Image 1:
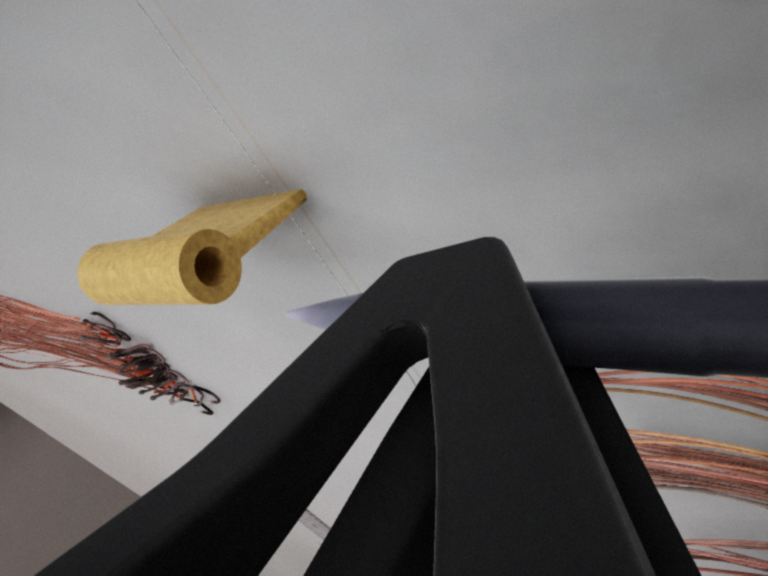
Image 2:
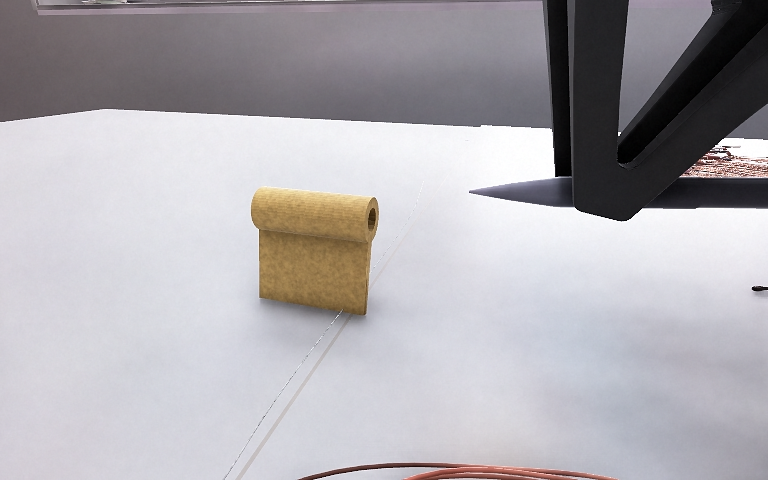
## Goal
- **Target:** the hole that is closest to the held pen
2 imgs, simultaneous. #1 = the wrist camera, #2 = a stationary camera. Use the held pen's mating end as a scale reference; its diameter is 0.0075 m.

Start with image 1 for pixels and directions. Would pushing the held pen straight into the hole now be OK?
Not yet. Swing the held pen's back end 4.8° further from the camera, pivoting on its leading end. Move the held pen 9 mm toward the top of the picture and 9 mm further from the camera. Then slide it straight in.
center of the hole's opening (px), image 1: (211, 266)
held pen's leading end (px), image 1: (286, 314)
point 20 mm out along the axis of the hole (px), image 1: (278, 261)
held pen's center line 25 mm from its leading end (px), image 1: (407, 318)
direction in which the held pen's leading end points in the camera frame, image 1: [-0.74, 0.01, 0.67]
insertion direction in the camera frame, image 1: [-0.80, 0.02, 0.60]
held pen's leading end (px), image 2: (468, 191)
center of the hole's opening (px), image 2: (371, 220)
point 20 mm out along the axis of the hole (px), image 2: (430, 226)
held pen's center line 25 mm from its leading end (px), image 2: (556, 192)
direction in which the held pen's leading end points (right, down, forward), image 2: [-0.97, -0.03, 0.25]
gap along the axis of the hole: 31 mm
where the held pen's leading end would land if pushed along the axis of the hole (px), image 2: (371, 183)
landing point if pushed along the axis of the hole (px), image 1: (174, 313)
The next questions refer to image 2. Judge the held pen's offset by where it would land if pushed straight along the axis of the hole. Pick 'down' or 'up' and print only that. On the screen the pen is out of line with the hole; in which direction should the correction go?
down
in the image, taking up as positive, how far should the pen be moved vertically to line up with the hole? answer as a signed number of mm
-12 mm
